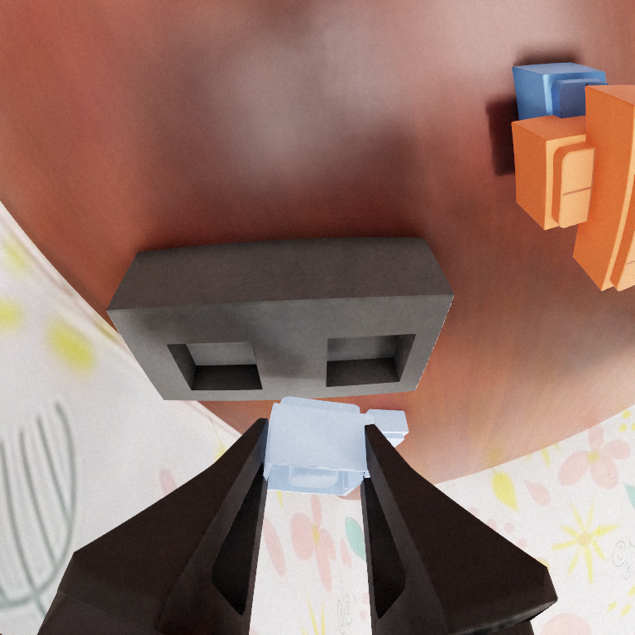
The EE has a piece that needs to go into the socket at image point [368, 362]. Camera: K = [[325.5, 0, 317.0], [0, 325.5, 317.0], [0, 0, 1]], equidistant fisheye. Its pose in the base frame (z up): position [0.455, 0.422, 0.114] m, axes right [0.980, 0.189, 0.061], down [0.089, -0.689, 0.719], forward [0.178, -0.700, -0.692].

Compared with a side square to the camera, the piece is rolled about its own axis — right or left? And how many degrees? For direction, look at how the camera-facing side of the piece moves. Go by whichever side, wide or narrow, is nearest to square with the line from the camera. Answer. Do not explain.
12° right
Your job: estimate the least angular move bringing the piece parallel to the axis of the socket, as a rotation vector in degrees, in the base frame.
[0, 5, 0]
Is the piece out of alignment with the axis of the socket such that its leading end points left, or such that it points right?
Right
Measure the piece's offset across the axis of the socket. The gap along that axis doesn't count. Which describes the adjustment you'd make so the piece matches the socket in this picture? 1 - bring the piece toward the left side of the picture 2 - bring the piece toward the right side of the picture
2
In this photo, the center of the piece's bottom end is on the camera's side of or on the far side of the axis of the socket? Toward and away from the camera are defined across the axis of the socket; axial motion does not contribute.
Camera's side
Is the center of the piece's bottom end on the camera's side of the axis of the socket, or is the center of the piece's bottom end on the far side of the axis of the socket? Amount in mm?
6.2 mm to the camera's side
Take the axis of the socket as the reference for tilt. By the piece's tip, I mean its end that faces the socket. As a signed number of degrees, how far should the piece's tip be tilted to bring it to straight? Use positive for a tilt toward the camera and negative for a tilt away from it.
+2°
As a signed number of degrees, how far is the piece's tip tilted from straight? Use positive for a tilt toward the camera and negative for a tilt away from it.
-2°
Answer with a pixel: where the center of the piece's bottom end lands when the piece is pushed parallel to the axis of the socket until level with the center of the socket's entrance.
(311, 361)
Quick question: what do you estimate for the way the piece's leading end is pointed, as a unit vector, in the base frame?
[0.08, 0.00, -1.00]
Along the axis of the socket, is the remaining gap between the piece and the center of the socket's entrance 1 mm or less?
No
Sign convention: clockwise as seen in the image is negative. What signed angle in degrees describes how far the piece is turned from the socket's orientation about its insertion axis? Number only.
-13
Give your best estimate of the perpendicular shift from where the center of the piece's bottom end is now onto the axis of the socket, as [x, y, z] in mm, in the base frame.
[23.6, 1.3, 0.0]
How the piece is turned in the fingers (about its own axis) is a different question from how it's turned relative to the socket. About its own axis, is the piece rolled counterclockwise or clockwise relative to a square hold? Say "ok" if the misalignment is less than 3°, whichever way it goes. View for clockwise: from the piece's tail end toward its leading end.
Clockwise
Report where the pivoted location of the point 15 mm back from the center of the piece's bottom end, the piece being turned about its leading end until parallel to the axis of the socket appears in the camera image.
(317, 457)
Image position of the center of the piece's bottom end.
(314, 417)
